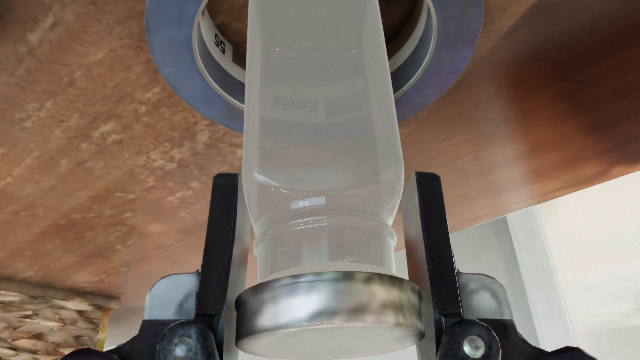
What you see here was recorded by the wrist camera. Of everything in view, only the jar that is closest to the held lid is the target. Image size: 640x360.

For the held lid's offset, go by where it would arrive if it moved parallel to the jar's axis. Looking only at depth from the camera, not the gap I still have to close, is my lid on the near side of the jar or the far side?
It's on the near side.

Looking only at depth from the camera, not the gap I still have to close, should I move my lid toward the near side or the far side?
Toward the far side.

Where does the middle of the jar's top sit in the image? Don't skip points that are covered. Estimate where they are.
(327, 287)

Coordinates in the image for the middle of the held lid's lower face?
(328, 300)

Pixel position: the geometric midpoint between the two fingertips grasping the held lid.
(327, 181)

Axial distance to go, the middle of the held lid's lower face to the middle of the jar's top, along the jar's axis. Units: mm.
5.0 mm
